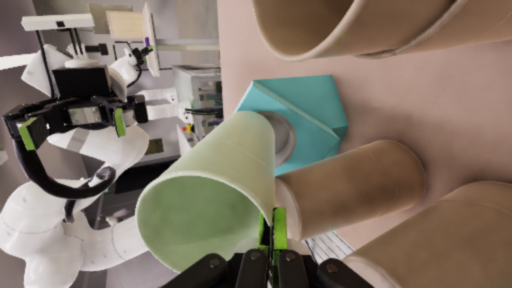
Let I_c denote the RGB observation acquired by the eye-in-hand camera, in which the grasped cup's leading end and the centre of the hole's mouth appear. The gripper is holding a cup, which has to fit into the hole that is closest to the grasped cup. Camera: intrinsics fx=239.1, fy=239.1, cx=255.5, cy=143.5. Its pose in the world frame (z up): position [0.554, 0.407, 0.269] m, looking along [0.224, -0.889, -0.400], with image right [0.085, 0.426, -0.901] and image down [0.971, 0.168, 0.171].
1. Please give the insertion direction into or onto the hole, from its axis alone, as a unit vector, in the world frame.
[-0.17, -0.88, -0.43]
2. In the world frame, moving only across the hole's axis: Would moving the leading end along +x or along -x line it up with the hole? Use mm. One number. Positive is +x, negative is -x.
+11.8
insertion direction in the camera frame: [0.00, -0.39, 0.92]
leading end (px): (247, 136)
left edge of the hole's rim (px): (235, 142)
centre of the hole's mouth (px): (264, 142)
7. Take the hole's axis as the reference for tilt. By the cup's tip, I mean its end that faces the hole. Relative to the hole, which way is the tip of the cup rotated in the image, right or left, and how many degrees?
Right, 8 degrees
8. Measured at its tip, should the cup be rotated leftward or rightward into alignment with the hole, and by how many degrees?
Leftward, 8°
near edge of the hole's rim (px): (264, 114)
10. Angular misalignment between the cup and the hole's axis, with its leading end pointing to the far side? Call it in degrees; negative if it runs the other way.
-1
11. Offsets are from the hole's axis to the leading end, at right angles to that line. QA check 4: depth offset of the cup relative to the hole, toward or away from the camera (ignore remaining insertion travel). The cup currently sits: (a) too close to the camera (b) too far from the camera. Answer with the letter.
a
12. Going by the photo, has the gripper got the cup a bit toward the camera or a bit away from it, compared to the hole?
A bit toward the camera, 10.4 mm.
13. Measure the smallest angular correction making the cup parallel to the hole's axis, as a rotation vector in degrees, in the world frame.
[-8, 1, 1]
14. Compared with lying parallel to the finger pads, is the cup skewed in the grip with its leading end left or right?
right
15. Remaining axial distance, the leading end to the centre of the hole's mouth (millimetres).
Unclear from this far: roughly 0 to 14 mm. A closer look would settle it.
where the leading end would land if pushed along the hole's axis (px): (247, 134)
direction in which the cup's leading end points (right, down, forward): [0.14, -0.41, 0.90]
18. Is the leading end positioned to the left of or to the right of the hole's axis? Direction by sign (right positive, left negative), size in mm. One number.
-20.7
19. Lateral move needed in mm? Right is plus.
20.7 mm
